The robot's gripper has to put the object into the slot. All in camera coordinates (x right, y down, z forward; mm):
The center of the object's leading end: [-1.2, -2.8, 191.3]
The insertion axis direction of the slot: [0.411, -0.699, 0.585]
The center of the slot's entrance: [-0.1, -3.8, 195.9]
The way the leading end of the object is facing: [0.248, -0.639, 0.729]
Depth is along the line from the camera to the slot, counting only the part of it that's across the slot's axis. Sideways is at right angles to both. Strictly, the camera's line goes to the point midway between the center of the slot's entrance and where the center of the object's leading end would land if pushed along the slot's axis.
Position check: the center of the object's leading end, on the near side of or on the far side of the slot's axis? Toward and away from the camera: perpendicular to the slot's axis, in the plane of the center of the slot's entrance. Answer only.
near side
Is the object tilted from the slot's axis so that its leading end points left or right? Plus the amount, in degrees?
left, 6.2°
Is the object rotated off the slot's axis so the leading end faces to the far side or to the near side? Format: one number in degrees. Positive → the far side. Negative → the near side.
11.4
